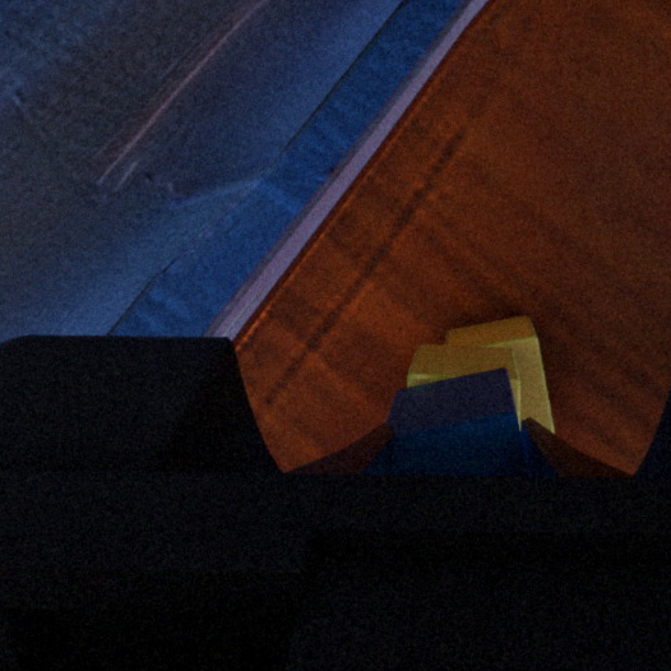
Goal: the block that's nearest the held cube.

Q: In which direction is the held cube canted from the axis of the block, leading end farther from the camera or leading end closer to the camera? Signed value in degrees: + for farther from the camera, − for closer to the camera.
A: -1

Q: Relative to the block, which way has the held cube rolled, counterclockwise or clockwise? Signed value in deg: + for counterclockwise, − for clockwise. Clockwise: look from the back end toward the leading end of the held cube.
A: +11

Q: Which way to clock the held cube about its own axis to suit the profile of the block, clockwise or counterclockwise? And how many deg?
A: clockwise, 11 degrees

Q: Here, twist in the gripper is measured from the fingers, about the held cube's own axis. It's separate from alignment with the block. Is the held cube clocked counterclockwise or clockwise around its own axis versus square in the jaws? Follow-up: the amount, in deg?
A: counterclockwise, 11 degrees

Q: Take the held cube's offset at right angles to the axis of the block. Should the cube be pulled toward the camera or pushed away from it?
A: pushed

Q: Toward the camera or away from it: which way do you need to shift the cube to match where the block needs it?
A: Away

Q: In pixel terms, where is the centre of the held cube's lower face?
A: (461, 443)

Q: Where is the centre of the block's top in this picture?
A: (463, 445)

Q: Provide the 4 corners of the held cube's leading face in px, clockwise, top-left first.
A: (394, 388), (506, 365), (531, 500), (413, 526)

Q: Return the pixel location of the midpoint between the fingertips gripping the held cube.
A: (458, 434)

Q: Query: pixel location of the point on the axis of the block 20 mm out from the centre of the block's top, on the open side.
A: (461, 487)

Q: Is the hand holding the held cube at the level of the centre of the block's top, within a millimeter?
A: yes

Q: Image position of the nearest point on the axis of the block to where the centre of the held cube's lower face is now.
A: (462, 446)

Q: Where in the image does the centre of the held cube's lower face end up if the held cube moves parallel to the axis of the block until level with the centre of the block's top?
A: (461, 442)
